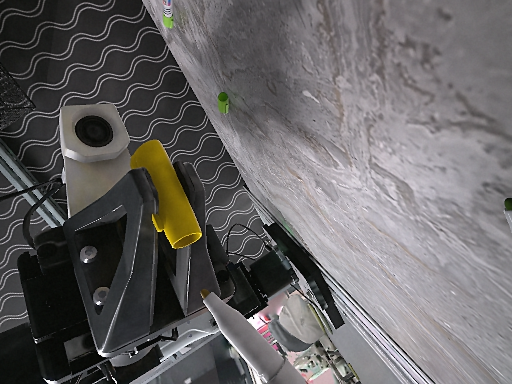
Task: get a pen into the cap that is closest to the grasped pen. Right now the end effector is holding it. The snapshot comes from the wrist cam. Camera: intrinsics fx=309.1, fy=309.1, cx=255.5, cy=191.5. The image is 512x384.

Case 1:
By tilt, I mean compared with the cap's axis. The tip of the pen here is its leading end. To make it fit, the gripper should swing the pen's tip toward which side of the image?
Right
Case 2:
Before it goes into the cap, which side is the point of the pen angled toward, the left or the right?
It's angled toward the left.
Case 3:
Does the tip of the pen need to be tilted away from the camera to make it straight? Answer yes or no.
yes
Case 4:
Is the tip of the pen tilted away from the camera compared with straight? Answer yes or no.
no
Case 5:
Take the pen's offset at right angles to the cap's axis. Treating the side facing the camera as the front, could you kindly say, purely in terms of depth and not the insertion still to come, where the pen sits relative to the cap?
In front of it
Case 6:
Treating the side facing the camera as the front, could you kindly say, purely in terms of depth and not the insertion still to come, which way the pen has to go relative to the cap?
Toward the back
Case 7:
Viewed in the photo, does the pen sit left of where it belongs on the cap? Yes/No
Yes
